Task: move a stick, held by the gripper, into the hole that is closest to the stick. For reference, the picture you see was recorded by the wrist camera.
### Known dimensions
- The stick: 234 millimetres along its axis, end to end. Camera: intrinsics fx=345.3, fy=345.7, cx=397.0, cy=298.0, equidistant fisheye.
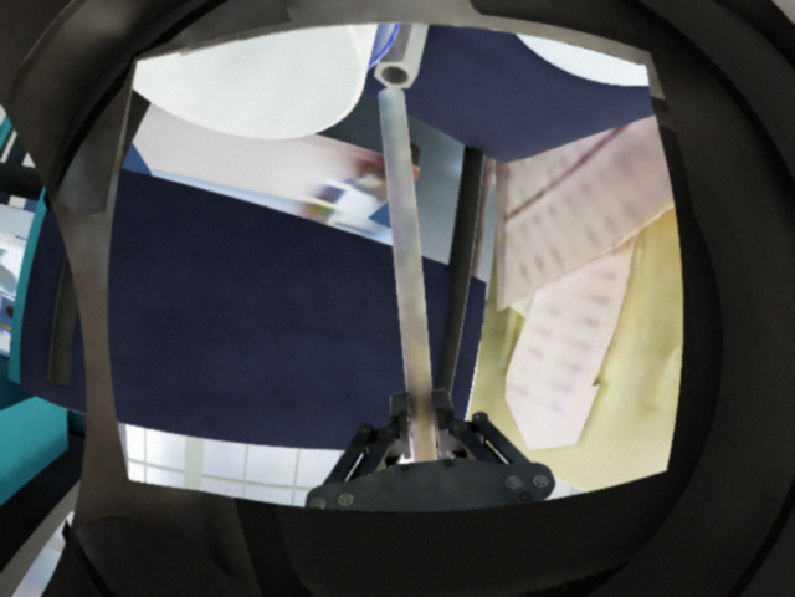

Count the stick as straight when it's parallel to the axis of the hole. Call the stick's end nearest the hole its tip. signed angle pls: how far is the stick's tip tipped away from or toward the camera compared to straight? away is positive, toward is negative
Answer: -11°

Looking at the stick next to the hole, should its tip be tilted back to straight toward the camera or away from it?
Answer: Its tip should be tilted back away from the camera.

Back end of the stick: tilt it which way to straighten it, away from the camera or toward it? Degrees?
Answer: Toward the camera, 11°

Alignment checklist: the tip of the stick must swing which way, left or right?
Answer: right

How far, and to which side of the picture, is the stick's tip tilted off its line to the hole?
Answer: 17° to the left
